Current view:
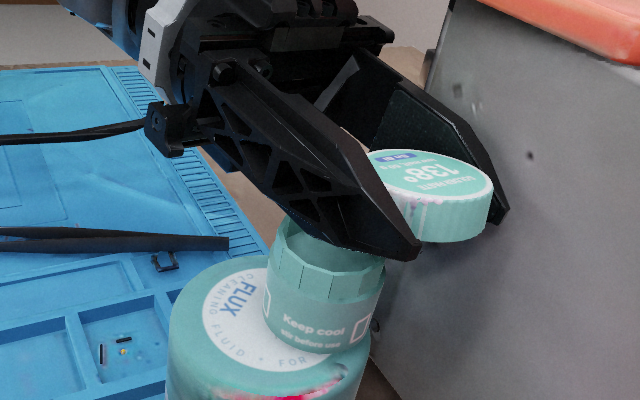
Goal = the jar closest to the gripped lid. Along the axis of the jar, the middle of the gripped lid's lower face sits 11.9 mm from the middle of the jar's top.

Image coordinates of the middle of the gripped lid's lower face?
(416, 211)

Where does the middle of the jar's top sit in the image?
(333, 238)

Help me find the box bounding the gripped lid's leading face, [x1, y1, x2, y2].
[349, 185, 484, 243]

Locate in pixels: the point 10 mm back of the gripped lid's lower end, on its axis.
(422, 178)

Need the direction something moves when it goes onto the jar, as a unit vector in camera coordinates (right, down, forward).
[-0.18, 0.81, 0.56]

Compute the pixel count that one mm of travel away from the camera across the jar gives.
2.1

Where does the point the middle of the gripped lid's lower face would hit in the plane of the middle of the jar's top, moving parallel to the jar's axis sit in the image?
(406, 244)

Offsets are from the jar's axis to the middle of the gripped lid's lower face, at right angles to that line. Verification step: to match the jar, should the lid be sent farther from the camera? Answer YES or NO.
NO

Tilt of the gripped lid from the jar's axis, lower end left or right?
right

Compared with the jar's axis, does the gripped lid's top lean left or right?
left

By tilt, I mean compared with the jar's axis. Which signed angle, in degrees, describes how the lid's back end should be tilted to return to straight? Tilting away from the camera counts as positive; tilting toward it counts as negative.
-10°

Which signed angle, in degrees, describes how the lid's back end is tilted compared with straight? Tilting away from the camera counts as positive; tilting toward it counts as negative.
+10°
